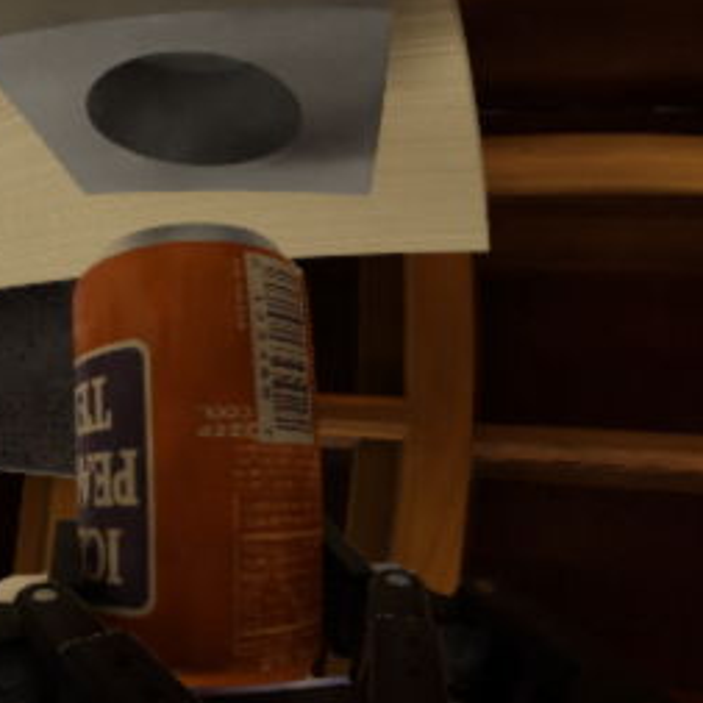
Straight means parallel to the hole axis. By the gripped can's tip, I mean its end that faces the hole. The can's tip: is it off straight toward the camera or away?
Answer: Away, by 1.6°.
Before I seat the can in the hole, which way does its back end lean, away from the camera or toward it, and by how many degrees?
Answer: Toward the camera, by 1.6 degrees.
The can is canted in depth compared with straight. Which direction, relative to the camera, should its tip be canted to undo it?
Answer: Toward the camera
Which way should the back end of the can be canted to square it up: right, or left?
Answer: It should be canted left.
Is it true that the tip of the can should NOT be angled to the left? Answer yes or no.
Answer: yes
